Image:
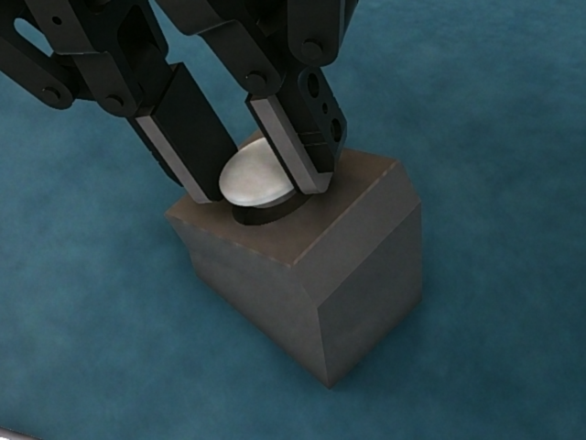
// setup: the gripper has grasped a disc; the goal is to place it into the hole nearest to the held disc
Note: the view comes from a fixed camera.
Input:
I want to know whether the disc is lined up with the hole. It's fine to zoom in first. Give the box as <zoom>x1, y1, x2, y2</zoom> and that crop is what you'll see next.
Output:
<zoom>190, 110, 350, 270</zoom>
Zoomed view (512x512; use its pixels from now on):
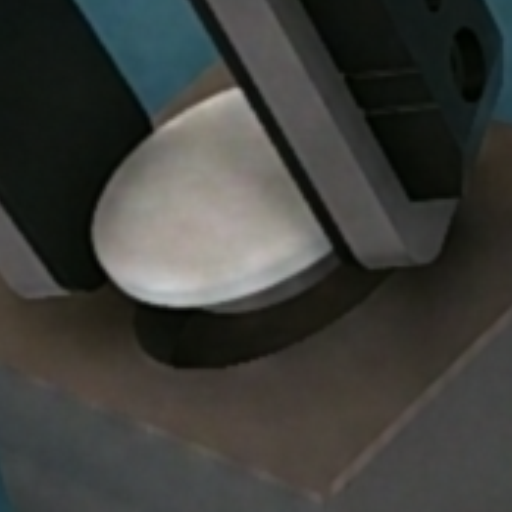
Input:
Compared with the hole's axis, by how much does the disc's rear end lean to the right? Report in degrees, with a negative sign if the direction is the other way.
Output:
3
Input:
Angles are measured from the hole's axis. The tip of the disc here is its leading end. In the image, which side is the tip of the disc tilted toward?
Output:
Left
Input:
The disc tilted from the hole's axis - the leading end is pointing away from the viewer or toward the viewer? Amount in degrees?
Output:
Away, 4°
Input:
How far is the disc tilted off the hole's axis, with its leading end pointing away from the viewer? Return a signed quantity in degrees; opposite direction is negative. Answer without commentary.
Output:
4
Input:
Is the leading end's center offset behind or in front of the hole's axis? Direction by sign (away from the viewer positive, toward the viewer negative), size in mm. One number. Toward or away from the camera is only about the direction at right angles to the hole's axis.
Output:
0.1
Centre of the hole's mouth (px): (280, 255)
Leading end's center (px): (271, 241)
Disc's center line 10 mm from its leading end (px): (228, 159)
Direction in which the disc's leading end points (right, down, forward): [0.38, 0.72, 0.58]
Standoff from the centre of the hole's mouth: 1.7 mm
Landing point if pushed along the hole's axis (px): (279, 254)
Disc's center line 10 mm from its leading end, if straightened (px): (220, 158)
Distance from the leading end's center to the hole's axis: 0.1 mm
